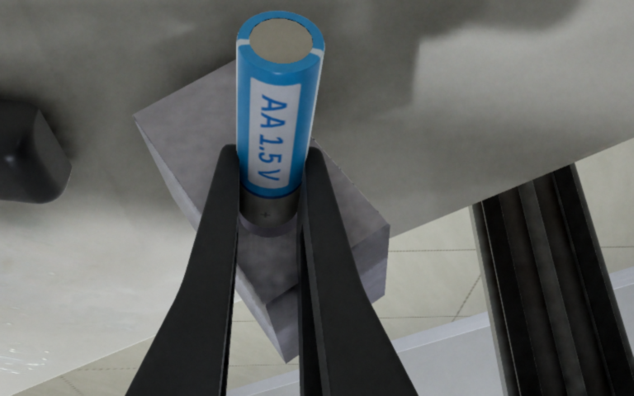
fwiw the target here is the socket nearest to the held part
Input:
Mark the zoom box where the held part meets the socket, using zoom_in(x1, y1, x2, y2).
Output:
zoom_in(90, 30, 370, 310)
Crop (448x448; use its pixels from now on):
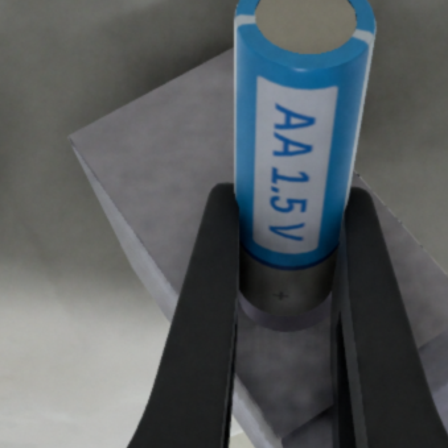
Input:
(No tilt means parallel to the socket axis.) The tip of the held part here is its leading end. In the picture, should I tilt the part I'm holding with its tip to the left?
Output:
No
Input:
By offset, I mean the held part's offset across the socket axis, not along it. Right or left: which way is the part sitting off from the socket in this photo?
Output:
left
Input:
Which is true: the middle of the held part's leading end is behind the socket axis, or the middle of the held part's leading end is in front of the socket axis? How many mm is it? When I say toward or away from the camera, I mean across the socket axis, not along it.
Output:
In front, 2 mm
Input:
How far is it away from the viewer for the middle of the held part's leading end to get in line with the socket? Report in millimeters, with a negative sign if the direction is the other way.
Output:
2
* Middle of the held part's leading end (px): (284, 279)
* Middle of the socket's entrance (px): (290, 284)
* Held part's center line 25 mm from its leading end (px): (293, 170)
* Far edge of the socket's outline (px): (280, 241)
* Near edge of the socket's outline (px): (302, 330)
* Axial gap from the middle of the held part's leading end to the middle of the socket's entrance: 5 mm
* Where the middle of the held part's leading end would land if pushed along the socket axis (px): (289, 296)
